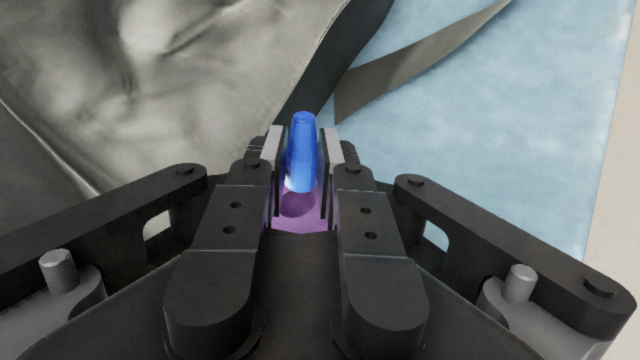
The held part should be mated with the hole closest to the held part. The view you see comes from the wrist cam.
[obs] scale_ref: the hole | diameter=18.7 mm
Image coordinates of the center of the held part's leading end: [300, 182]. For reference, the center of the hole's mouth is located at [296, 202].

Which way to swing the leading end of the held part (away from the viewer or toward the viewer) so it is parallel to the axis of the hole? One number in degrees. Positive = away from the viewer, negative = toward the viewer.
0
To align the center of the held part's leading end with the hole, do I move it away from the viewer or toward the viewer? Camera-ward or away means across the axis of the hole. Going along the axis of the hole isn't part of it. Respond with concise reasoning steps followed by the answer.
Leading end at [300, 182], hole at [296, 202]
Gap along the axis ≈ 12.7 mm
Pushed straight in, it lands at [306, 202]
Its miss has a component of 2.8 px toward the viewer
Scale that way ≈ 1.46 px/mm
Offset = 2.8 / 1.46 = 1.9 mm
Final answer: away
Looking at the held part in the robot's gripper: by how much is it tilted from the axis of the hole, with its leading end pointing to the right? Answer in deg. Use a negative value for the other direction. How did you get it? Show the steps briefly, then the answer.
Leading end at [300, 182]
30 mm back along its center line: [304, 123]
If it were straight, that would be at [283, 127]
The difference has a component of 20.5 px to the right
At about 2.54 px/mm, that's 20.5 / 2.54 = 8.1 mm
Its rear end leans asin(8.1 / 30) = 16° that way, so its leading end points to the left
Final answer: -16
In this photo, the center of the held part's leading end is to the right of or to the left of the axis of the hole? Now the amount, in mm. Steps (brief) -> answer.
Leading end at [300, 182], hole at [296, 202]
Gap along the axis ≈ 12.7 mm
Pushed straight in, it lands at [306, 202]
Its miss has a component of 10.1 px to the right
Scale that way ≈ 2.12 px/mm
Offset = 10.1 / 2.12 = 4.8 mm
Final answer: 4.8 mm right
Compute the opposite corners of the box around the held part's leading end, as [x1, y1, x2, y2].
[284, 173, 316, 193]
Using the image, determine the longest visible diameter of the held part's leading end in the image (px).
32
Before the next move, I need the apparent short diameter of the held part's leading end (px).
20
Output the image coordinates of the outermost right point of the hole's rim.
[314, 196]
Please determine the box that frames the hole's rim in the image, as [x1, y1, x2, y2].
[276, 188, 315, 217]
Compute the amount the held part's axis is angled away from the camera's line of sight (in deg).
52
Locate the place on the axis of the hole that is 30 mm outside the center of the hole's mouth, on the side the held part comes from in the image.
[279, 153]
